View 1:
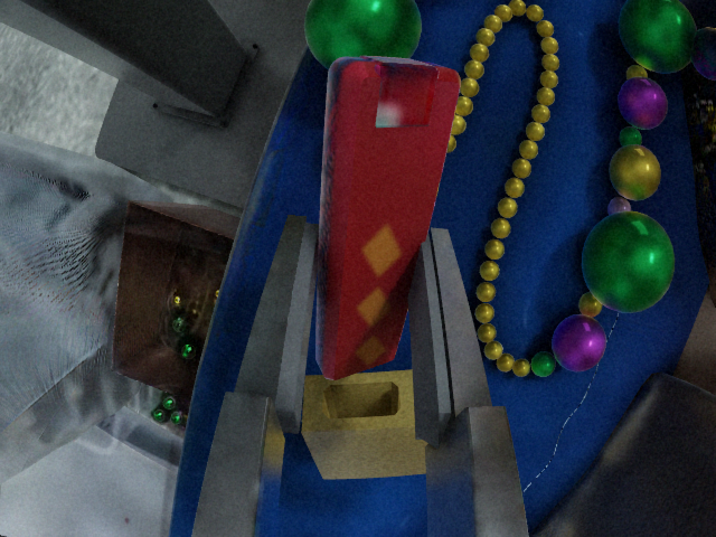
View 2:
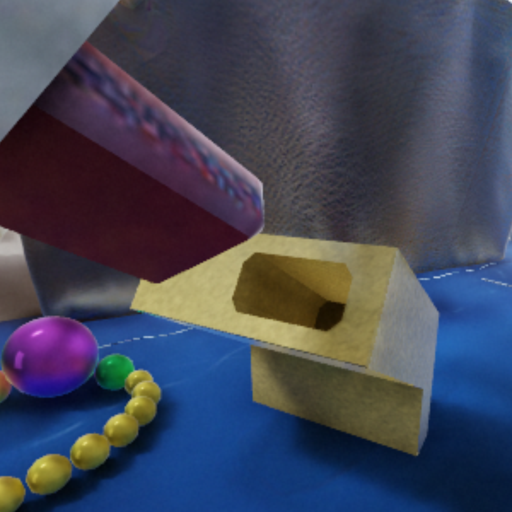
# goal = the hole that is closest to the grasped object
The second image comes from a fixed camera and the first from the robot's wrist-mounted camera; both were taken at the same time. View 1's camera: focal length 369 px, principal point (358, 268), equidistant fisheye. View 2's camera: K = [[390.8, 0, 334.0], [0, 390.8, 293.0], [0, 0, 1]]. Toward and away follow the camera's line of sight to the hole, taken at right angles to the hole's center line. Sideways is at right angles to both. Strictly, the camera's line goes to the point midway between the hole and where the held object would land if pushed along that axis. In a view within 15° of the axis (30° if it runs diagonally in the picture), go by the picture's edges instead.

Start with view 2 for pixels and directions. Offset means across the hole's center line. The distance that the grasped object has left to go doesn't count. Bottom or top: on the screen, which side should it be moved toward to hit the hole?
bottom
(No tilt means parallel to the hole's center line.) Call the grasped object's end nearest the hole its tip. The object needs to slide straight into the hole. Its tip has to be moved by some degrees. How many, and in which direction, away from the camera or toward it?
9 degrees, away from the camera.
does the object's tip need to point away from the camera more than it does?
yes
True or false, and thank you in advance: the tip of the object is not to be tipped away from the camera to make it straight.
False
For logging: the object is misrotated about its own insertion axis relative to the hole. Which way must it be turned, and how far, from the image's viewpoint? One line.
clockwise 25 degrees
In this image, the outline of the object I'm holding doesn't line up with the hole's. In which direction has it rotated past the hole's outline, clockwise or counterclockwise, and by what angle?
Counterclockwise, 25°.
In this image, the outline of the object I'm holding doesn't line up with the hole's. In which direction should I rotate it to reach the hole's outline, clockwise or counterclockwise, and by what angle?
Clockwise, 25°.
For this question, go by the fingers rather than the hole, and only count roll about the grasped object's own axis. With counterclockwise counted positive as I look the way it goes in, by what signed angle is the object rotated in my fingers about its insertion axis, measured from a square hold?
27°
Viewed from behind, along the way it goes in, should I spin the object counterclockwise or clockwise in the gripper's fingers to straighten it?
clockwise
